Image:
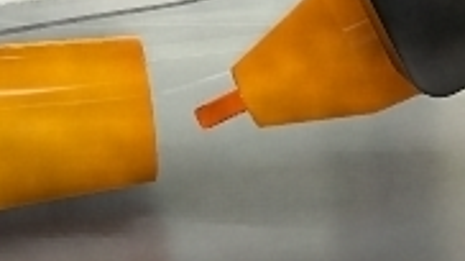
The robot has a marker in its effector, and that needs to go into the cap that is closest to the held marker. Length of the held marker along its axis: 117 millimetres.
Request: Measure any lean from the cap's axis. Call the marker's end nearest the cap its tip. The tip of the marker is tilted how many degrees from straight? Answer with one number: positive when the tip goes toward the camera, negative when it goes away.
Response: -16°
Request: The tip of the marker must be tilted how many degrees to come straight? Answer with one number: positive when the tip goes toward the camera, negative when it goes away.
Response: +16°
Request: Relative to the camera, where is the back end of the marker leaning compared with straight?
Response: Toward the camera
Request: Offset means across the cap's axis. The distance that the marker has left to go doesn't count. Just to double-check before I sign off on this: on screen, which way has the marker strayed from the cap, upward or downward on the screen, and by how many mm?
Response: Downward, 1.8 mm
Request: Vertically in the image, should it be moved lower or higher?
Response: Higher
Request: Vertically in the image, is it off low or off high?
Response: Low
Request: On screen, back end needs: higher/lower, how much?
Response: Lower, 18°
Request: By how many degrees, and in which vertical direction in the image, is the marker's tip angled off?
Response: 18° down
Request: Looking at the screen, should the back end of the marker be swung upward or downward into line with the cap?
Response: downward
